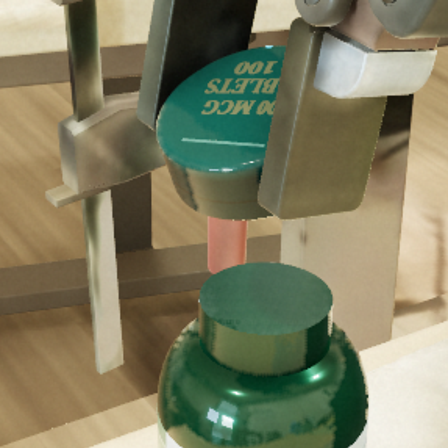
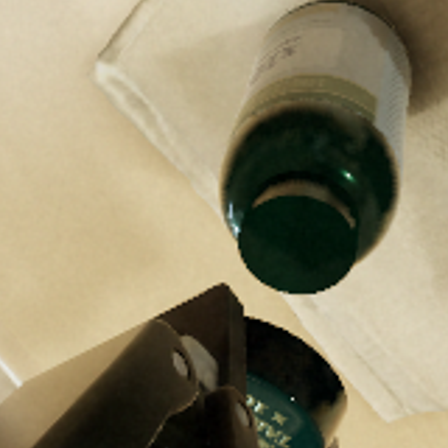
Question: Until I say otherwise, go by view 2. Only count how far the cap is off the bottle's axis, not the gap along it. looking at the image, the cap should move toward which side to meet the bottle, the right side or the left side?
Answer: the right side
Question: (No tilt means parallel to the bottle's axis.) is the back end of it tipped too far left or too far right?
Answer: left
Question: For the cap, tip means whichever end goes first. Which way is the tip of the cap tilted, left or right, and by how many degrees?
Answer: Right, 15 degrees
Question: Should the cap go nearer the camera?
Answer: Yes
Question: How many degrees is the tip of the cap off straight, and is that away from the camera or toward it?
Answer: 13°, toward the camera
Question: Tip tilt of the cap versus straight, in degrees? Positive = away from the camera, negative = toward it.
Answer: -13°
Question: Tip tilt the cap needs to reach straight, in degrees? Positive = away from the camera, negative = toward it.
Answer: +13°
